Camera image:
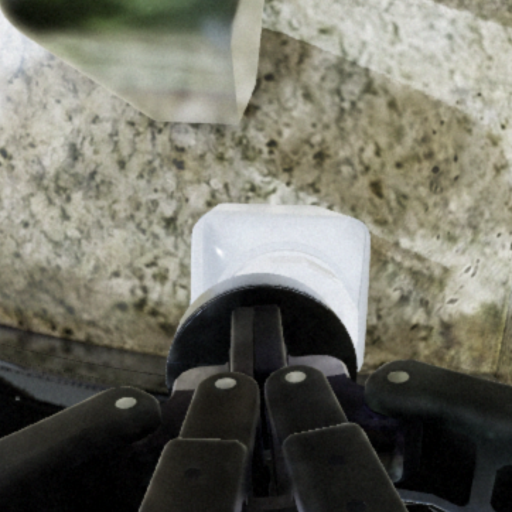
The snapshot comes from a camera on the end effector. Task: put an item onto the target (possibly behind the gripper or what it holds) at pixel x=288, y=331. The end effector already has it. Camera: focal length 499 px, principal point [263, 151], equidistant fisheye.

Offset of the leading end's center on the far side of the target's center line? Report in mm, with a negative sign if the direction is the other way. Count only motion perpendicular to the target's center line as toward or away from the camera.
2.9
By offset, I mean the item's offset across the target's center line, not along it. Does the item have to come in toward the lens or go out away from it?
in
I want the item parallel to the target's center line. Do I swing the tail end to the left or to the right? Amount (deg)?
1° left
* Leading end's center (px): [259, 355]
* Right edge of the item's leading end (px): [343, 337]
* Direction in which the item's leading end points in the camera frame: [-0.06, 0.06, 1.00]
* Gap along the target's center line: 10.0 mm
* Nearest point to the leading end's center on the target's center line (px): [291, 340]
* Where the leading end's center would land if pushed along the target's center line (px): [258, 345]
